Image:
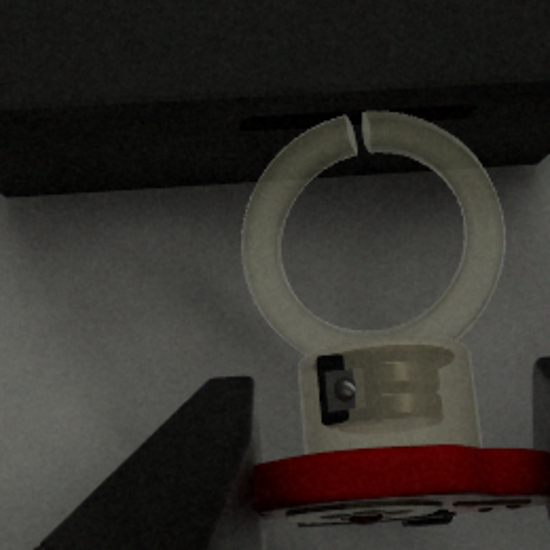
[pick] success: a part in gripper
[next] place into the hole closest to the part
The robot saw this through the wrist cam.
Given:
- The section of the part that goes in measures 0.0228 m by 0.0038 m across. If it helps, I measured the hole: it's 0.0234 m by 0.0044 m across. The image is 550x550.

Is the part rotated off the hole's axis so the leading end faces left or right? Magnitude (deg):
1 deg right
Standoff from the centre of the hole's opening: 3.1 mm
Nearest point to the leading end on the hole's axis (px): [362, 147]

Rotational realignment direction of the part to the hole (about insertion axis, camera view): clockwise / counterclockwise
clockwise

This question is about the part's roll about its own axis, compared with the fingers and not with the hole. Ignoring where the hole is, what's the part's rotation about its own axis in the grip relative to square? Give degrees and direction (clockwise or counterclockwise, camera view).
14° counterclockwise
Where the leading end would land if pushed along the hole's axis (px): [353, 85]

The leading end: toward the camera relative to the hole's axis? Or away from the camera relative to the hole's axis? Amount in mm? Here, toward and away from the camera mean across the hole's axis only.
9.8 mm toward

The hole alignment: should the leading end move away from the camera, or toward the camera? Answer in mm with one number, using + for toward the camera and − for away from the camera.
-9.8
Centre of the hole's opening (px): [358, 117]
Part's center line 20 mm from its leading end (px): [380, 337]

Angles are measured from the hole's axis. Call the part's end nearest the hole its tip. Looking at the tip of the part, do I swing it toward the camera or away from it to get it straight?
Toward

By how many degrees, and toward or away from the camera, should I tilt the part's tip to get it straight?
4 degrees, toward the camera.

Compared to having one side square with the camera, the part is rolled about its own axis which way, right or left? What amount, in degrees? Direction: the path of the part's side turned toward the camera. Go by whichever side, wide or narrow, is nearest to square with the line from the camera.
10 deg left
